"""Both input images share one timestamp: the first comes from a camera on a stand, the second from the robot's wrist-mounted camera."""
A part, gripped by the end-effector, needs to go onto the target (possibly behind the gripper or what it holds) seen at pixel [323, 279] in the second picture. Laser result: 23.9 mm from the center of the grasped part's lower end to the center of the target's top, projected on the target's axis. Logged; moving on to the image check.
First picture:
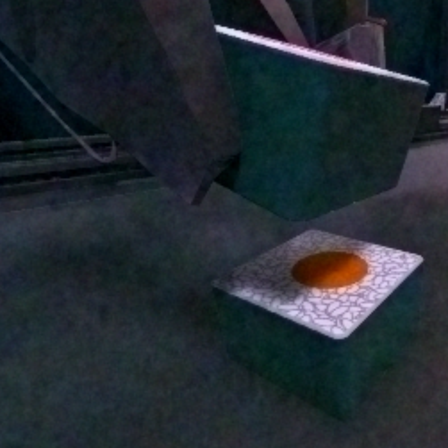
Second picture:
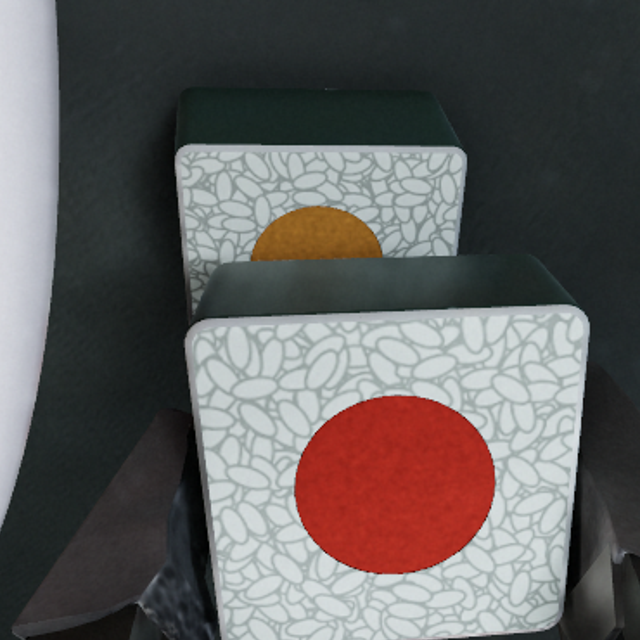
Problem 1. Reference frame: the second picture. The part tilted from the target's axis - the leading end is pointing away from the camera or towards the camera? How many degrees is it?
16 degrees away
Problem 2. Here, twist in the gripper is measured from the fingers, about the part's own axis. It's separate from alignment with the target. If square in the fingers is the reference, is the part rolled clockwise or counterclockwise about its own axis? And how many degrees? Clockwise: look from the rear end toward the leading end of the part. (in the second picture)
1 degree clockwise
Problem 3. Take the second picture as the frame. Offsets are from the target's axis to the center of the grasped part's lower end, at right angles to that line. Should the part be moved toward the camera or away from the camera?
toward the camera
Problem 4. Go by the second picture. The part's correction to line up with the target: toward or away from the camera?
Toward
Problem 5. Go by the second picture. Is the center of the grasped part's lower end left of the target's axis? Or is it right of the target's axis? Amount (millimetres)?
4 mm right
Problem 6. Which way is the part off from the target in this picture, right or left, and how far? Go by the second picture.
Right, 4 mm
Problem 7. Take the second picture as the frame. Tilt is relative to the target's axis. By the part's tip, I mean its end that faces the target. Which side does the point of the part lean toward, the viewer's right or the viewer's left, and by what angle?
The viewer's right, 3°
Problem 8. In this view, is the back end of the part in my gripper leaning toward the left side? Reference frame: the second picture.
Yes
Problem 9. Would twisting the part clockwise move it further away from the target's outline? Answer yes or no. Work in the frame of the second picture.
No
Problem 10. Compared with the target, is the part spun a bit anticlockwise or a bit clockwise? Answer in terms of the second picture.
anticlockwise
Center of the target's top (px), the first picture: (322, 267)
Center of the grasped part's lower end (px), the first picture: (283, 167)
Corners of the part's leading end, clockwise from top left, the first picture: (131, 141), (277, 136), (400, 187), (296, 228)
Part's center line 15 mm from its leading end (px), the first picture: (296, 87)
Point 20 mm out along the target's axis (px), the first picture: (316, 183)
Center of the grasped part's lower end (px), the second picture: (382, 409)
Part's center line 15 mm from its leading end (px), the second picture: (389, 464)
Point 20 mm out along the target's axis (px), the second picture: (339, 364)
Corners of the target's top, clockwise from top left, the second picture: (170, 145), (472, 146), (444, 386), (192, 396)
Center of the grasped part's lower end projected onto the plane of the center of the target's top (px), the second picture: (357, 304)
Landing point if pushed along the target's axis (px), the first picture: (295, 271)
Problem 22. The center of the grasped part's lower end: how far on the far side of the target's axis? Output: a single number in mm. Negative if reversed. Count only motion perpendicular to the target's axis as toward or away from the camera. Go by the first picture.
-1
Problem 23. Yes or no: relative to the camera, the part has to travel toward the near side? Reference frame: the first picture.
No
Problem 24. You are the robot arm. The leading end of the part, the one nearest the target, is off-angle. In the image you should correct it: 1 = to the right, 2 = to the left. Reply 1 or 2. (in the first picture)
1
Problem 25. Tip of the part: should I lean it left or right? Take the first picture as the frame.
Right.
